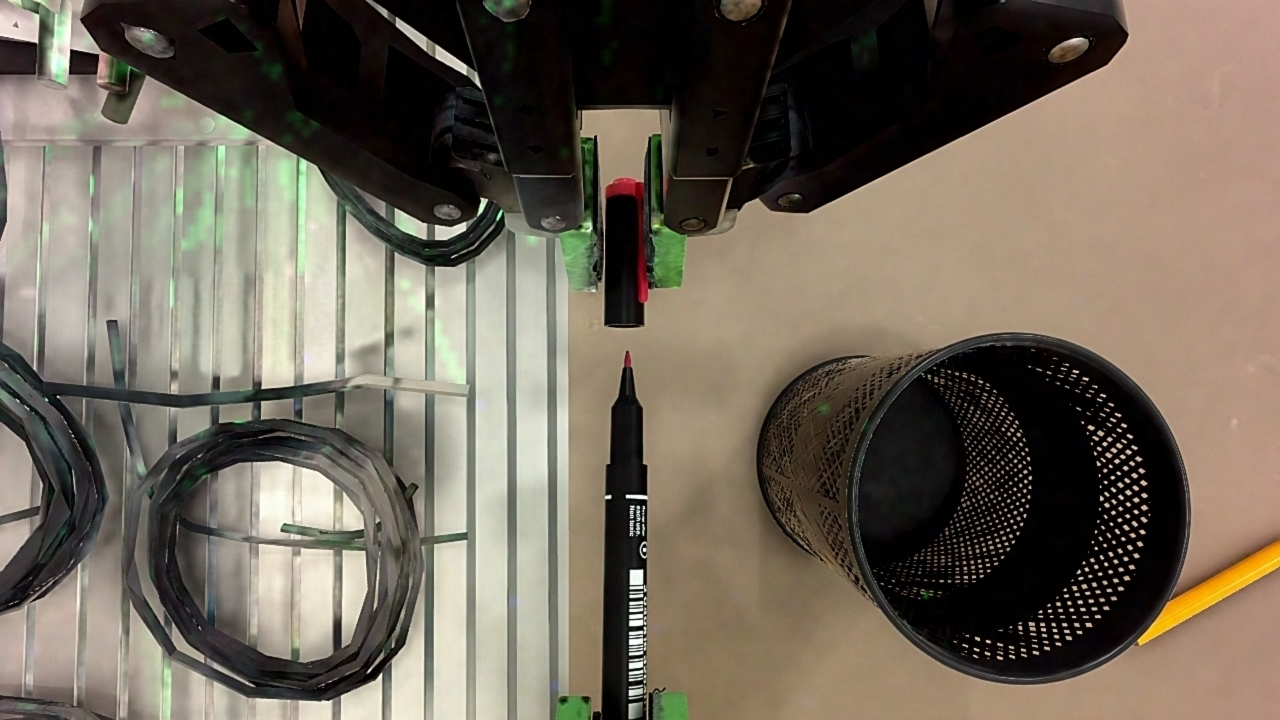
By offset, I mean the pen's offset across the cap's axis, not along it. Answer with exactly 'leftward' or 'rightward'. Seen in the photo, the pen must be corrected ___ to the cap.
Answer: leftward

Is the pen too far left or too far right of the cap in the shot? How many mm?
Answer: Right, 0.9 mm

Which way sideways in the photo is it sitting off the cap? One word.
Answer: right

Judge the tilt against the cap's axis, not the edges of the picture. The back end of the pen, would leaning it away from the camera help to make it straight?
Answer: Yes
